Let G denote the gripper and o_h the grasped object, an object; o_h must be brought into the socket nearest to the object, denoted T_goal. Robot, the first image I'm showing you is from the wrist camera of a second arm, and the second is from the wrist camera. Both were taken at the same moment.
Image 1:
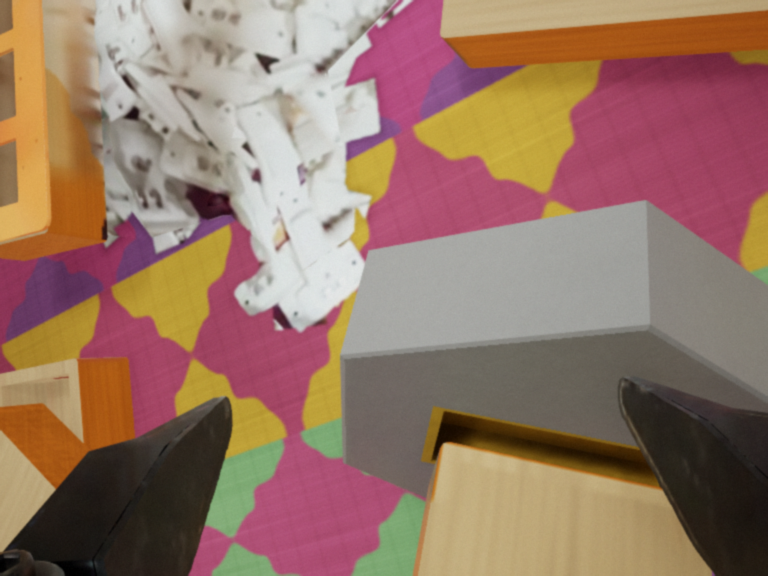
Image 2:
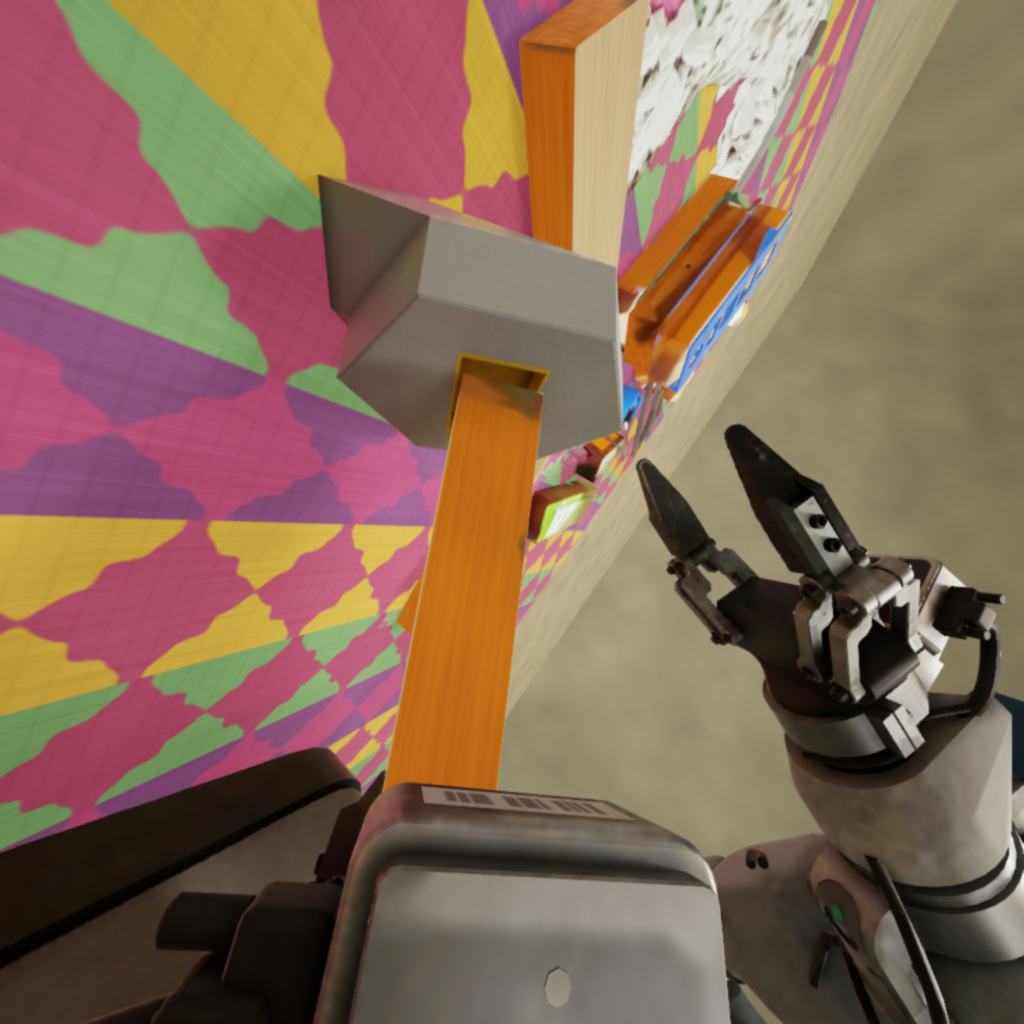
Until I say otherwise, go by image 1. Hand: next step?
Swing the object's back end 3.4° towards the camera, pivoting on its leading end. Move the object 0.7 mm away from the camera. Then slide it straight in.
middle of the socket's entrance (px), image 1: [558, 462]
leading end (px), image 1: [556, 487]
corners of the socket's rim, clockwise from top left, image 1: [443, 410], [711, 464], [659, 508], [430, 461]
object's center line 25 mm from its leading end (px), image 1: [549, 571]
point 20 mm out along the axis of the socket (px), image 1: [554, 525]
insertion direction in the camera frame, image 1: [0.20, -0.80, 0.57]
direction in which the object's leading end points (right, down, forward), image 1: [0.21, -0.83, 0.52]
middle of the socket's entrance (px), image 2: [490, 406]
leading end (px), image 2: [490, 420]
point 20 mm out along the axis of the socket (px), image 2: [487, 439]
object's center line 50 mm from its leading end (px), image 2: [476, 504]
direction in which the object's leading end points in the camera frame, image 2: [0.13, -0.95, 0.30]
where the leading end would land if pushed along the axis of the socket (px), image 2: [491, 406]
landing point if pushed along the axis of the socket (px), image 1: [558, 461]
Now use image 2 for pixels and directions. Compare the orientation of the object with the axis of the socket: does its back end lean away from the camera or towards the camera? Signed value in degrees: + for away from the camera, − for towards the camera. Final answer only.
-1.2
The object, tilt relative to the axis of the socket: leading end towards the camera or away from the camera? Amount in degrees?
away, 1.2°
